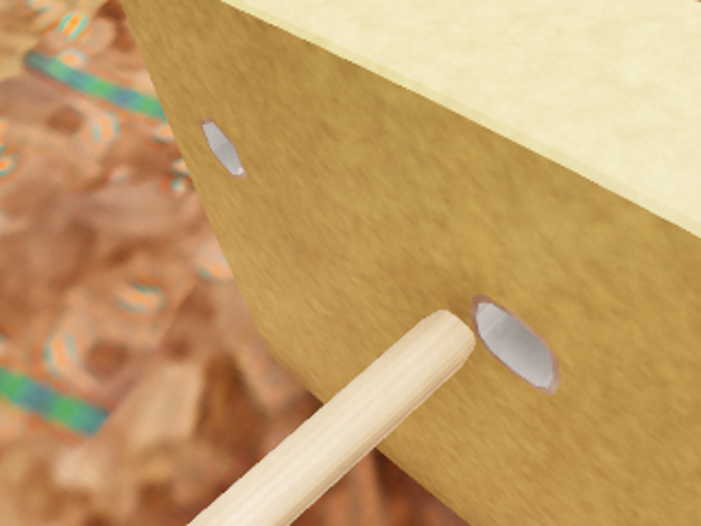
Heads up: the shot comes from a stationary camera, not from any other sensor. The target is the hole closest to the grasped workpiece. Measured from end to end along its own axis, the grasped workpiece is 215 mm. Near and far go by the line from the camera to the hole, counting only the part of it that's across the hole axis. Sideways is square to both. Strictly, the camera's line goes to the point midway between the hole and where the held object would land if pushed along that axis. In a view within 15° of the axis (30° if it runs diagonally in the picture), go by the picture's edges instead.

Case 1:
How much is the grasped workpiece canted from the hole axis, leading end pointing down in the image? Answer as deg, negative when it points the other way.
0
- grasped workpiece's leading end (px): (457, 329)
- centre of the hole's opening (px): (514, 345)
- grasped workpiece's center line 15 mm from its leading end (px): (336, 437)
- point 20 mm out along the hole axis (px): (359, 488)
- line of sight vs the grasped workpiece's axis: 67 deg
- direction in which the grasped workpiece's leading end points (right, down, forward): [0.67, -0.59, 0.45]
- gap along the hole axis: 0.0038 m
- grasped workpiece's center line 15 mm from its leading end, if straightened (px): (335, 436)
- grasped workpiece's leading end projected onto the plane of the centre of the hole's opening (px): (486, 303)
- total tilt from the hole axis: 1 deg
